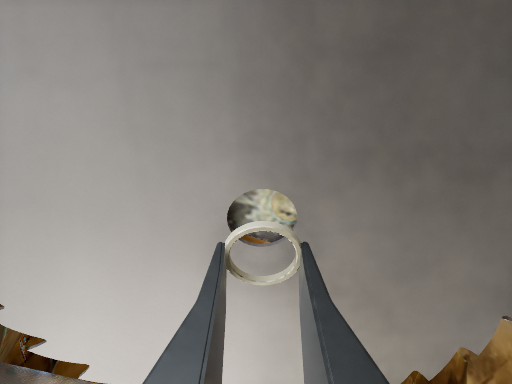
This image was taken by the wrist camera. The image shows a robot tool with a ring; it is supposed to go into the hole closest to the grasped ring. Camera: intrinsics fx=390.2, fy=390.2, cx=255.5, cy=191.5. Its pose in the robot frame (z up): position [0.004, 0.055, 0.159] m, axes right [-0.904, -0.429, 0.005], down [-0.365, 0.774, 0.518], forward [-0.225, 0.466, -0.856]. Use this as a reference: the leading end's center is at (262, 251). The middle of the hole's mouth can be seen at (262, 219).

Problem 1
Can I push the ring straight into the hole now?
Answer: Yes. It's lined up and straight, so slide it straight in.
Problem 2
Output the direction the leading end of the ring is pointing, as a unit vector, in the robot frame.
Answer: [0.01, -0.03, -1.00]
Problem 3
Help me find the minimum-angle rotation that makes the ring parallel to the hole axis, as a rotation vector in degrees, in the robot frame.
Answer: [2, 1, 0]
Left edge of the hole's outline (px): (226, 220)
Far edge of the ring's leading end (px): (263, 279)
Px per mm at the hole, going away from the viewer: 1.9
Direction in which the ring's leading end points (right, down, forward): [0.00, -0.55, 0.84]
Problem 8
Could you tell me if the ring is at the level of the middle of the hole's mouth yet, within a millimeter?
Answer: No
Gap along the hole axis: 21.5 mm
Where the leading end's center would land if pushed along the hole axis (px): (261, 219)
